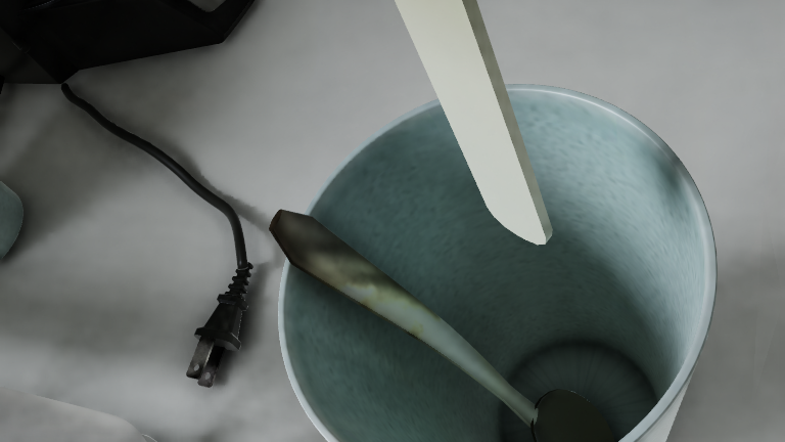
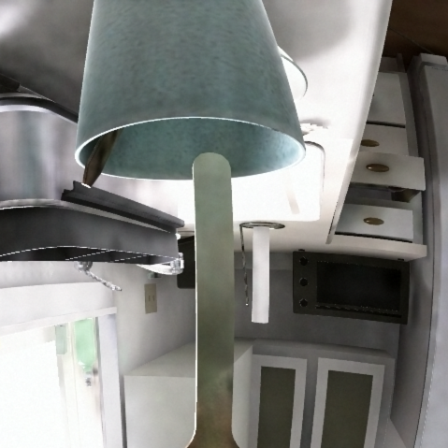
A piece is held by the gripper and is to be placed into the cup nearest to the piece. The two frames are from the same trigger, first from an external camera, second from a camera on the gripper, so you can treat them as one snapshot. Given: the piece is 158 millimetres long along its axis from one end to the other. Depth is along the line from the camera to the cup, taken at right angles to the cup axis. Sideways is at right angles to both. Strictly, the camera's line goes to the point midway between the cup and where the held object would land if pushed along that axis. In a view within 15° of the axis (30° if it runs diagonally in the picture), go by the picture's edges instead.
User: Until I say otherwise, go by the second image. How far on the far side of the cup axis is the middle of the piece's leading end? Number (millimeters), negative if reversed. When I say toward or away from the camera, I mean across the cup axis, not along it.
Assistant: -9
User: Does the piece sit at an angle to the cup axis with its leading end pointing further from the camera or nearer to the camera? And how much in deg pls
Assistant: further, 4°
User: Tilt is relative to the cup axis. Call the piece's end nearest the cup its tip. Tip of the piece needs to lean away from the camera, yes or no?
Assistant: No
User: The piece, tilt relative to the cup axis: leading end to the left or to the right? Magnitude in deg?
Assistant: right, 1°
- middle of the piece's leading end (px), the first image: (525, 233)
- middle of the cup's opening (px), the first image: (474, 265)
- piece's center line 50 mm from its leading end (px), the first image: (456, 56)
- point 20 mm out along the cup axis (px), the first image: (443, 220)
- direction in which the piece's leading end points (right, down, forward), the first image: [0.34, 0.52, 0.79]
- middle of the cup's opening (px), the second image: (190, 155)
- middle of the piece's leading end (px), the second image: (210, 153)
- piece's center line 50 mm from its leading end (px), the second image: (215, 278)
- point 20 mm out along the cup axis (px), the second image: (193, 202)
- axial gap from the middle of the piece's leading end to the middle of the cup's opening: 2 mm
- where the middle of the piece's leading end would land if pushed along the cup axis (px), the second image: (210, 148)
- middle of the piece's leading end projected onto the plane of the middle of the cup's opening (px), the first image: (527, 238)
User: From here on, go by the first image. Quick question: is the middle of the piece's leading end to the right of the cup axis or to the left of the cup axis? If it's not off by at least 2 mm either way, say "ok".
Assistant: right
